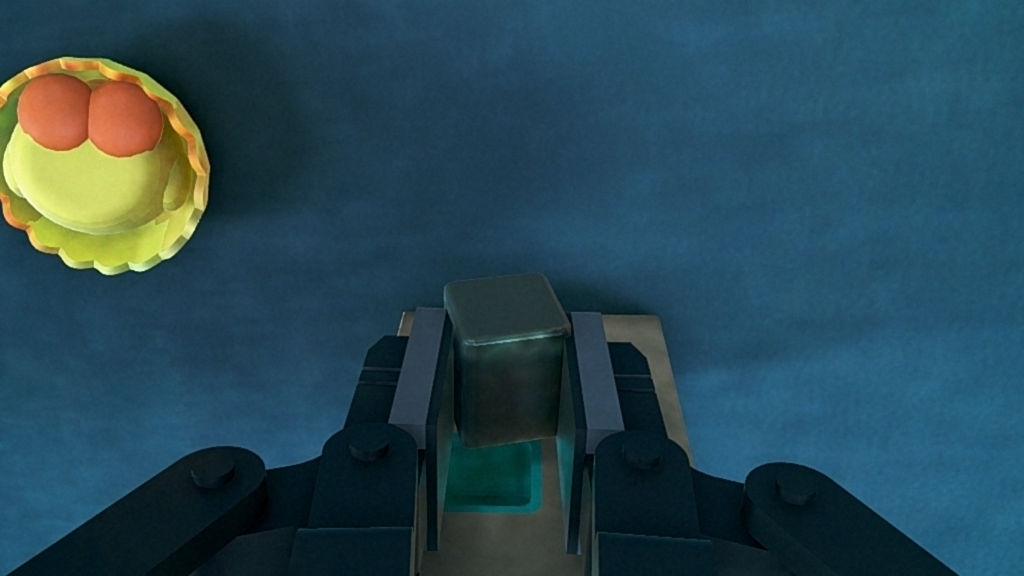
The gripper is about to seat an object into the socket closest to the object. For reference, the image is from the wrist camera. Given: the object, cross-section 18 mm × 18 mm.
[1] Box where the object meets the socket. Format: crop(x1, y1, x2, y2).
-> crop(330, 200, 690, 560)
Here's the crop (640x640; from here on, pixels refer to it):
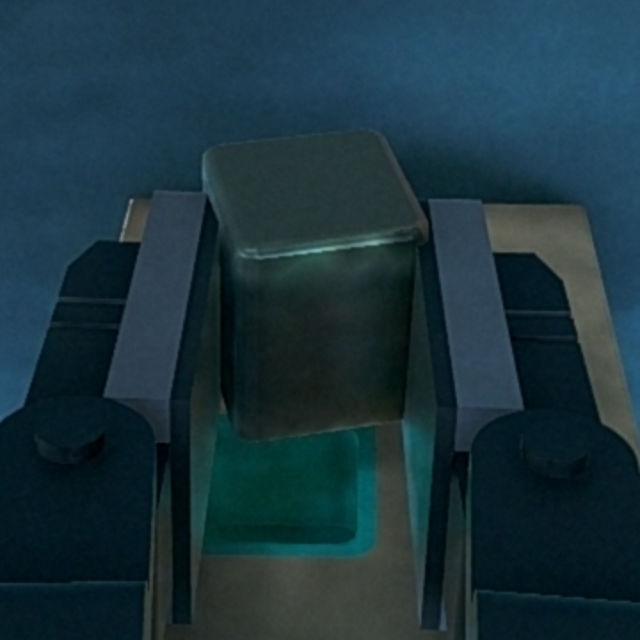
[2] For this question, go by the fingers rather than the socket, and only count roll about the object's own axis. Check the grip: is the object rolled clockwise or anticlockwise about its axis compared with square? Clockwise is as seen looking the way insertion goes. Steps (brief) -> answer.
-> Across its leading end, its midline runs from (217, 387) to (393, 363)
Square in the fingers, that would run from (216, 372) to (397, 378)
So it's rolled about 15° anticlockwise
So: Anticlockwise
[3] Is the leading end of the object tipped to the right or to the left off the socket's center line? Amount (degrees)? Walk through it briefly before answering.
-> Leading end at (306, 375)
20 mm back along its center line: (311, 210)
If it were straight, that would be at (306, 198)
The difference has a component of 4.7 px to the right
At about 10.73 px/mm, that's 4.7 / 10.73 = 0.4 mm
Its rear end leans asin(0.4 / 20) = 1° that way, so its leading end points to the left
So: Left, 1°
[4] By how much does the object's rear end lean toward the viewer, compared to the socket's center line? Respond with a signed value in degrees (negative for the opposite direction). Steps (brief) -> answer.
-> Leading end at (306, 375)
20 mm back along its center line: (311, 210)
If it were straight, that would be at (306, 198)
The difference has a component of 10.3 px toward the viewer
At about 5.2 px/mm, that's 10.3 / 5.2 = 2.0 mm
Its rear end leans asin(2.0 / 20) = 6° that way, so its leading end points away from the viewer
So: 6
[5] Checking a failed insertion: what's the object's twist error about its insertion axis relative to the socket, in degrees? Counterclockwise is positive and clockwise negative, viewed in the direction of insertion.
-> 15°
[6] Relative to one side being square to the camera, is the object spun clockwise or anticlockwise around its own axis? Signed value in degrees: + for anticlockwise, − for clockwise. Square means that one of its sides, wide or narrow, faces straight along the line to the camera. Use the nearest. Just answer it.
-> 15
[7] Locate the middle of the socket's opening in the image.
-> (265, 480)
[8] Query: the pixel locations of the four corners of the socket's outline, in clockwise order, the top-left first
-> (181, 423), (358, 426), (357, 544), (161, 540)
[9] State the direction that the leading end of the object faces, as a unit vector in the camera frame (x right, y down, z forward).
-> [-0.03, 0.84, 0.54]
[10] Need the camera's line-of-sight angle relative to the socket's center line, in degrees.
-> 52°
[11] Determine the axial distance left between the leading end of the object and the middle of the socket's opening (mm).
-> 13.0 mm
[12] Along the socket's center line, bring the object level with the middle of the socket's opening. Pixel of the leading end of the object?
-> (306, 480)
